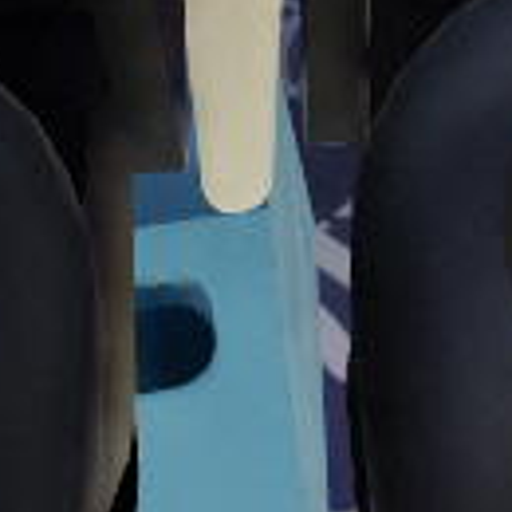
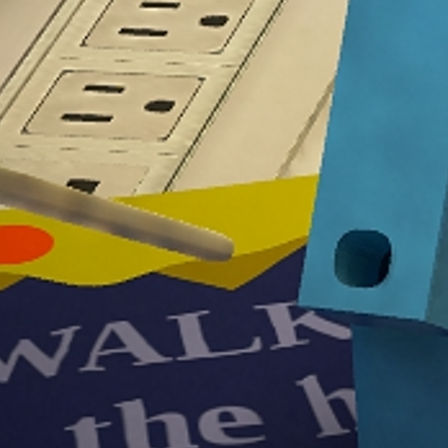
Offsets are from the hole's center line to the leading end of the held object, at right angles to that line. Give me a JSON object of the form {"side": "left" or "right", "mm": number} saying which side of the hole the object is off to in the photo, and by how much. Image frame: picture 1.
{"side": "right", "mm": 6}
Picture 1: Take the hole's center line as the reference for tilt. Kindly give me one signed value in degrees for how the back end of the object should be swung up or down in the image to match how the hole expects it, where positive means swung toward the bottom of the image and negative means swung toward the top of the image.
+2°
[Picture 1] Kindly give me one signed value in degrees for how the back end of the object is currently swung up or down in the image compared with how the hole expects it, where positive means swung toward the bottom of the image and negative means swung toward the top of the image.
-2°
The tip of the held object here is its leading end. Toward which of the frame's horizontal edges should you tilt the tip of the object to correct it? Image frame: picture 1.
Toward the top edge
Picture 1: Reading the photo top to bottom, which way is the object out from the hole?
Toward the top
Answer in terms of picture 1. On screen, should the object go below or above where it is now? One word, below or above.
below
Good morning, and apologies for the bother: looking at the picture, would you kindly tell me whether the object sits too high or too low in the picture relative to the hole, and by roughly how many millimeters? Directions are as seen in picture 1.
Too high, by 5 mm
